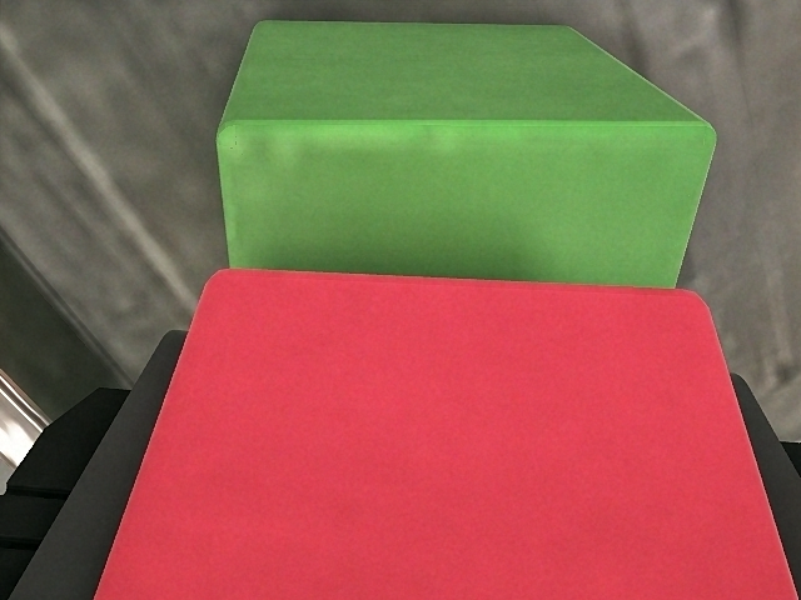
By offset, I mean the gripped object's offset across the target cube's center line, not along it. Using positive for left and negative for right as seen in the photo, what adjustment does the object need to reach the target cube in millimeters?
-3.2 mm
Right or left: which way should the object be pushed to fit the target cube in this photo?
It should be pushed to the right.
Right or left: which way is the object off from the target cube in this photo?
It's off to the left.
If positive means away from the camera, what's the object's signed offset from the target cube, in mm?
-6.4 mm
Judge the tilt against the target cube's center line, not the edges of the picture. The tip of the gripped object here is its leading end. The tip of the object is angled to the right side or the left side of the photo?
It is angled to the right side.
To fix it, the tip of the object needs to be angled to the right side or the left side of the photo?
It needs to be angled to the left side.
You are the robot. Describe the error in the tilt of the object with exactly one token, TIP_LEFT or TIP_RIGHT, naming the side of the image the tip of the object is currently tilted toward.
TIP_RIGHT
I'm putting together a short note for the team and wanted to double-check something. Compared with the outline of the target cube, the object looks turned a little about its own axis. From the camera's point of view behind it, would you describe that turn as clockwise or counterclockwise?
Counterclockwise
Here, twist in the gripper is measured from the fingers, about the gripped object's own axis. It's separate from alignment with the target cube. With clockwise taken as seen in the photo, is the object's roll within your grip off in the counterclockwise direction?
Yes
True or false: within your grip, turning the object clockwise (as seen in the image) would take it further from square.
False
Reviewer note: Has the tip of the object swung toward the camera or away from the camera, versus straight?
The tip has swung 12° toward the camera.
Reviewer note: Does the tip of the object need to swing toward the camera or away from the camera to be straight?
The tip needs to swing 12° away from the camera.
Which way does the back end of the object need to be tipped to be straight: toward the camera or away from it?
The back end needs to be tipped toward the camera.
